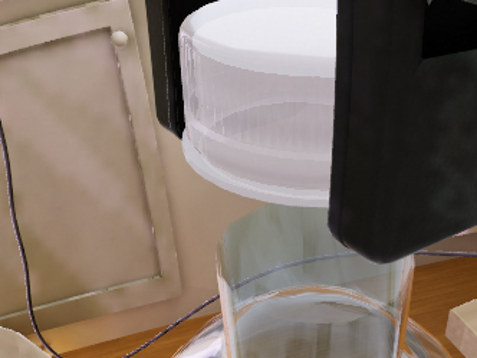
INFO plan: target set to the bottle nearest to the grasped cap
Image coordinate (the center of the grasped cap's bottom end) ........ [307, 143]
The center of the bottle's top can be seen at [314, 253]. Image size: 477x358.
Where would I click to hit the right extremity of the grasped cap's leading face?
[430, 152]
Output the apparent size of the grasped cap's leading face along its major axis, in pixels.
249 px
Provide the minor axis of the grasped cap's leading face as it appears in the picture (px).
110 px
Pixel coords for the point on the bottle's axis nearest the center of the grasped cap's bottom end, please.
[311, 160]
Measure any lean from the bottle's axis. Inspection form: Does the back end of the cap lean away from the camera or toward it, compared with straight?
The back end leans 5° away from the camera.
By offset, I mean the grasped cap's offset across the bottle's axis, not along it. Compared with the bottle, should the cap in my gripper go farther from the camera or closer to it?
It should go closer to the camera.
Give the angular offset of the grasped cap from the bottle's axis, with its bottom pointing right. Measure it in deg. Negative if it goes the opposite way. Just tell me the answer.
-3
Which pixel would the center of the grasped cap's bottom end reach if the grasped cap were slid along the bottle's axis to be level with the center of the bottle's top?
[310, 235]
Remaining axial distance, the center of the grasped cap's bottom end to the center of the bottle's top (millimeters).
13.5 mm
